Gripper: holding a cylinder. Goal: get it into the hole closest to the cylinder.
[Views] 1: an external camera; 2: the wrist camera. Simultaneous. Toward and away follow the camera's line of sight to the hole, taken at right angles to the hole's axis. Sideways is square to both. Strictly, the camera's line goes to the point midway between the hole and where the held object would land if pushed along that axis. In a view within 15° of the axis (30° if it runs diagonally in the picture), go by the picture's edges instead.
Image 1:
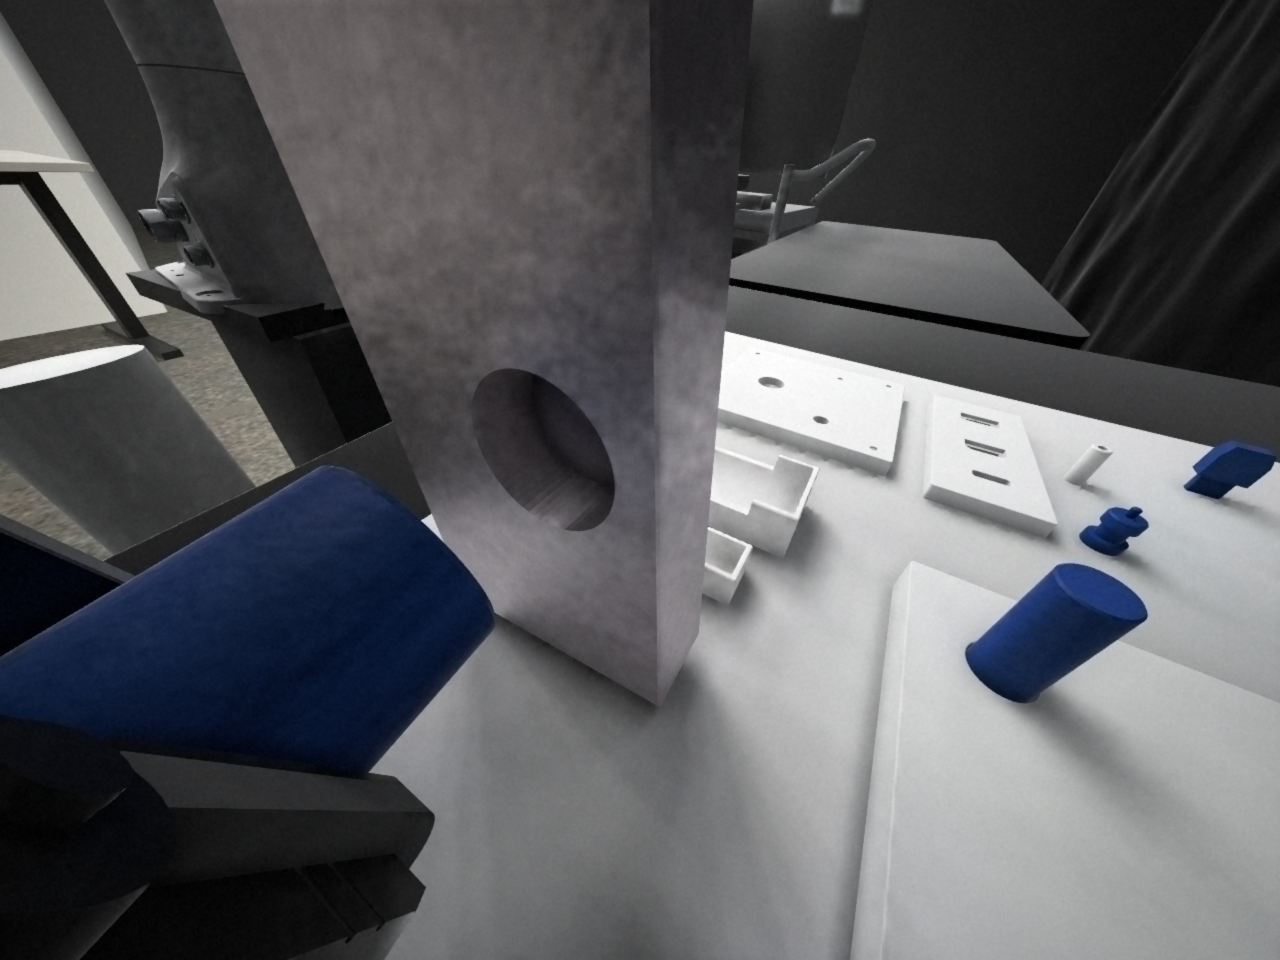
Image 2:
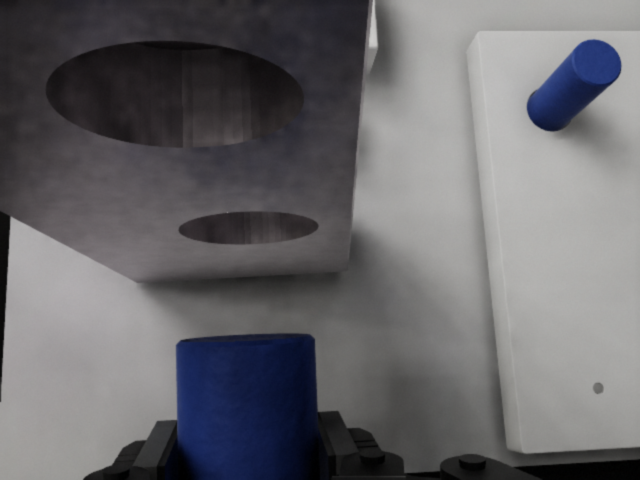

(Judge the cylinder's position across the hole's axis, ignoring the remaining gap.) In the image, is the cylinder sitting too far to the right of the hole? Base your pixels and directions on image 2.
No

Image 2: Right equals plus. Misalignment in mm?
-1.6 mm

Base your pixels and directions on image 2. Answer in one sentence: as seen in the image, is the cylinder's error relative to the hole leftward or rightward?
Its error is leftward.

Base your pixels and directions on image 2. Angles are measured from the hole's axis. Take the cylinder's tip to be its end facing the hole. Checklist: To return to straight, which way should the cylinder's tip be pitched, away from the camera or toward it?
The tip should be pitched 7° away from the camera.

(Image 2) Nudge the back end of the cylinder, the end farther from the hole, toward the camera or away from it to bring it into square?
Toward the camera

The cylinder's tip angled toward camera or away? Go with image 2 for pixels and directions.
toward

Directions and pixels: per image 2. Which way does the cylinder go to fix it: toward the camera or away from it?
Toward the camera, 2.7 mm.

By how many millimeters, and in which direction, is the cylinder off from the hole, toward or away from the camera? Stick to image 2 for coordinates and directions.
2.7 mm away from the camera

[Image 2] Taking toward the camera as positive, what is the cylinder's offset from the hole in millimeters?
-2.7 mm
